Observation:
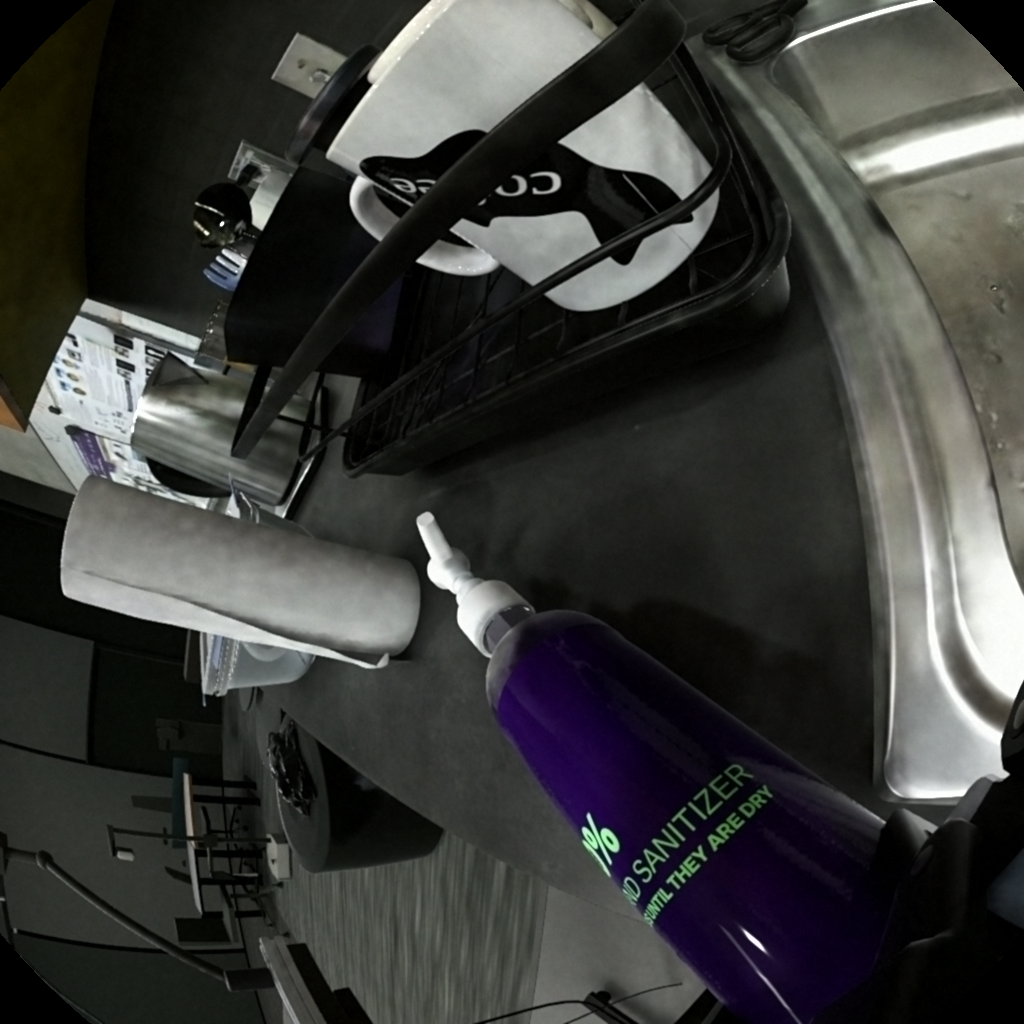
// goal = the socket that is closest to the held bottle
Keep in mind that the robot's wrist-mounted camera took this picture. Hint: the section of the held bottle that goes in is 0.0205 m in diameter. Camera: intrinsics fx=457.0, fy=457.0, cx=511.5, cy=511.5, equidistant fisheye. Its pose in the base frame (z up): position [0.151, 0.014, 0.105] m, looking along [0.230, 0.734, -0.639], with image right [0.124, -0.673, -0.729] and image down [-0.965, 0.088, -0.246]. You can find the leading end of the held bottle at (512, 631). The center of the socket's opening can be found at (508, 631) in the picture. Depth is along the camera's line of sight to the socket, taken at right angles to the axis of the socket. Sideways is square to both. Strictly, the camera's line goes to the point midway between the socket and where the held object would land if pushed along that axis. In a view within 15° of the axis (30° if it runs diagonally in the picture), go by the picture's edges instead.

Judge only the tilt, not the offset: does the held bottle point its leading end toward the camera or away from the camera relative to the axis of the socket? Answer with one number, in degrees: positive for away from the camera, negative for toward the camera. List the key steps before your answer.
If it were straight, the held bottle would be seen about 51° from end-on
It's seen about 39° from end-on
Its rear end leans 51 - 39 = 12° toward the camera, so its leading end points away from the camera
Answer: +12
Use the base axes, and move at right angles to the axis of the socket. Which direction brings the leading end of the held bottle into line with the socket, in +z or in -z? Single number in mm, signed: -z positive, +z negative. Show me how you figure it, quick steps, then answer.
Move right ≈ -0.9 mm, along [0.78, -0.41, -0.47]
Move away from the camera ≈ 5.7 mm, along [-0.42, 0.22, -0.88]
z: -0.9 × -0.47 + 5.7 × -0.88 = -4.6 mm
Answer: +4.6
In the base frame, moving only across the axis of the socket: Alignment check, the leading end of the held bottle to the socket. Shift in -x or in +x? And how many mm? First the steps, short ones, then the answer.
Move right ≈ -0.9 mm, along [0.78, -0.41, -0.47]
Move away from the camera ≈ 5.7 mm, along [-0.42, 0.22, -0.88]
x: -0.9 × 0.78 + 5.7 × -0.42 = -3.1 mm
Answer: 3.1 mm -x
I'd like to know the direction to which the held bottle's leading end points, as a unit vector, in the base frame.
[0.39, 0.90, -0.18]
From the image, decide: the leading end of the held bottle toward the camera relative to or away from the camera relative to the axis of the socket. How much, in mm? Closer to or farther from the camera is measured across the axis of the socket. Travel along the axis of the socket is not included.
5.7 mm toward
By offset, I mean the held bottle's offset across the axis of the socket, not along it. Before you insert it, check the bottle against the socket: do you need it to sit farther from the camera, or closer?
Farther
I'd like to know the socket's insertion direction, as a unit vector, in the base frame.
[0.46, 0.89, 0.00]
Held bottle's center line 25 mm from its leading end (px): (544, 666)
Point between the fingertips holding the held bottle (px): (849, 934)
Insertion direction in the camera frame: [-0.54, -0.37, 0.76]
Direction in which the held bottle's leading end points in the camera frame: [-0.43, -0.25, 0.87]
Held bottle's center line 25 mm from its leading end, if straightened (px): (552, 671)
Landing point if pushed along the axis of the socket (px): (503, 623)
